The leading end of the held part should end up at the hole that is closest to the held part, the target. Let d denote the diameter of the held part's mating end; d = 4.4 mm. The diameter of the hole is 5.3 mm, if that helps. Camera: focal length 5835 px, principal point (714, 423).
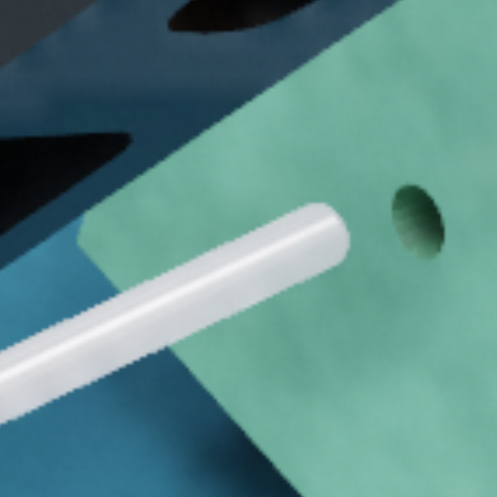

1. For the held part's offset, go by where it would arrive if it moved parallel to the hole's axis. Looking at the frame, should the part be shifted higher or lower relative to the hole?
Lower

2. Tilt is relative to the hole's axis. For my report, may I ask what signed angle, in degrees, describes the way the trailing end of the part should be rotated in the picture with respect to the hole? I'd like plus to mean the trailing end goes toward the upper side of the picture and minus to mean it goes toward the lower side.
+4°

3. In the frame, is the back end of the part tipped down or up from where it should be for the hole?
down

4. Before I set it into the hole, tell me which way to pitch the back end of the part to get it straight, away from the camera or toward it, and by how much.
Away from the camera by 5°

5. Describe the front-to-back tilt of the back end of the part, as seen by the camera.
Leaning toward the camera

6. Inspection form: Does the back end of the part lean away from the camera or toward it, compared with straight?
The back end leans 5° toward the camera.
